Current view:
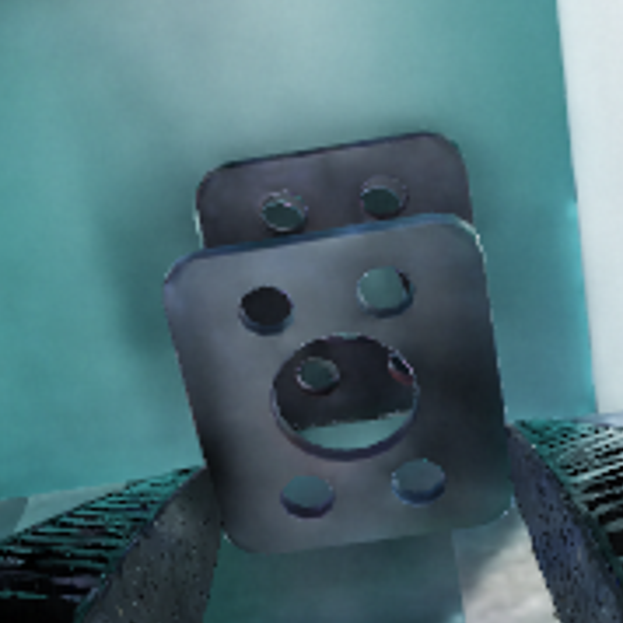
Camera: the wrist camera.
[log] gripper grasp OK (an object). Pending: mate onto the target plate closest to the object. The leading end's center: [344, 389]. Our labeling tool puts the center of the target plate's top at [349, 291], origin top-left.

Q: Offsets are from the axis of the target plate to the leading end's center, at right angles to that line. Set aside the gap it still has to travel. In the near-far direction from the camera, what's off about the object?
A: It's too far from the camera.
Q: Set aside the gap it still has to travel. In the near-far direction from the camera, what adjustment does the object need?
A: Move it nearer the camera.
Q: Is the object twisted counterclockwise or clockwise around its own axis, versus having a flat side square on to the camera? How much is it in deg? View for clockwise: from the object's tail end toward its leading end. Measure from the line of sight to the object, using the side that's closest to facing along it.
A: 9 degrees counterclockwise
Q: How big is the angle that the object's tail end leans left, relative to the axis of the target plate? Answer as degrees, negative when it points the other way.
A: 0
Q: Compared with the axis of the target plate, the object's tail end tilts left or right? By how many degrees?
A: 0 degrees
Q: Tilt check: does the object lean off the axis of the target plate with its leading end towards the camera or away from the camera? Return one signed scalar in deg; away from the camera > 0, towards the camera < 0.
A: 0
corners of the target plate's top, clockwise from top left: [185, 172], [462, 128], [500, 401], [248, 436]
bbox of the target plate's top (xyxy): [185, 128, 500, 436]
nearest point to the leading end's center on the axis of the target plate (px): [350, 373]
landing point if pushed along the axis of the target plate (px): [343, 305]
